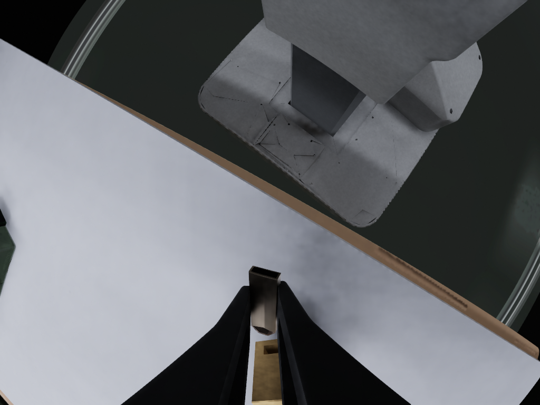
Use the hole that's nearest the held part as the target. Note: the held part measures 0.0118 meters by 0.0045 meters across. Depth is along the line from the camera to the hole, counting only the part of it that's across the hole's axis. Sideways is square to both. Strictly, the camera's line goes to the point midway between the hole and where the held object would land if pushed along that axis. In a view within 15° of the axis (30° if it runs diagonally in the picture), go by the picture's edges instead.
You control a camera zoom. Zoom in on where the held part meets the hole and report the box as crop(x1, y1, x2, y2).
crop(190, 260, 330, 400)
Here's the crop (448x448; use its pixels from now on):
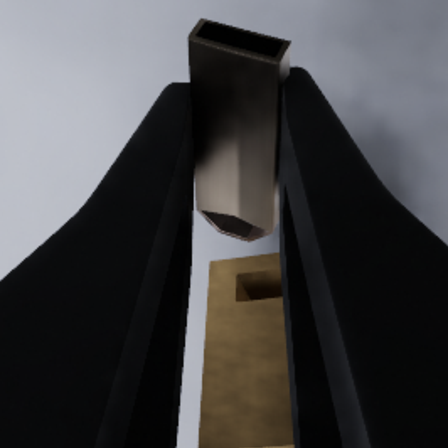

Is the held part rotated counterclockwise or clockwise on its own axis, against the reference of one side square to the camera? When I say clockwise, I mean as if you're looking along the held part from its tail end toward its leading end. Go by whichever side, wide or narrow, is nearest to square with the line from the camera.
clockwise

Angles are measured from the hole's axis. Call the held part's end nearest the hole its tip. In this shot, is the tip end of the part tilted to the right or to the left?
It's tilted to the left.

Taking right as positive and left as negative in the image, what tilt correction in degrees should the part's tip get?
15°

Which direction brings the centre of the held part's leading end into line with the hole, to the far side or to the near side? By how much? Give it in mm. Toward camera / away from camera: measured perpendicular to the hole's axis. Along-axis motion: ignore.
far side, 3.4 mm

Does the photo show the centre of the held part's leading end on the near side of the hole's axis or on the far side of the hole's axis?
near side

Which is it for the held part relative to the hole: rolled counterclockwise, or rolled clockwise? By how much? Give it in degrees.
clockwise, 20 degrees

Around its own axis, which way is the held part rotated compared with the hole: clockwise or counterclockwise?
clockwise

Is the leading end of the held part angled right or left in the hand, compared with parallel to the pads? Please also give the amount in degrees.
0 degrees

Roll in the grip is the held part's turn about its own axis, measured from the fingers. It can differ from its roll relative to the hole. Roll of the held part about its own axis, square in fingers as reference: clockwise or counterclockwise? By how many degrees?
clockwise, 22 degrees

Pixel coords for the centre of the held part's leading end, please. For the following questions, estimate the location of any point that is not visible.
(239, 227)

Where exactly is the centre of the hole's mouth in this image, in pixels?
(274, 283)

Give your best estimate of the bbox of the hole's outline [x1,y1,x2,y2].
[235, 263, 313, 302]

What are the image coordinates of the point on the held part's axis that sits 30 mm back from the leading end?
(239, 84)

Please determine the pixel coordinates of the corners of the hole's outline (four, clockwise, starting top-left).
(236, 274), (312, 263), (313, 292), (235, 302)

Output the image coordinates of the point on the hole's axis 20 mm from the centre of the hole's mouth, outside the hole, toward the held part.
(242, 216)

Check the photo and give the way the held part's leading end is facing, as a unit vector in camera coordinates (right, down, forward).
[-0.01, 0.90, 0.44]

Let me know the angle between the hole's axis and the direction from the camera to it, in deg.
35 degrees

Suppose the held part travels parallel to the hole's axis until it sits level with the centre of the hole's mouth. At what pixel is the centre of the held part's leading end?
(275, 300)
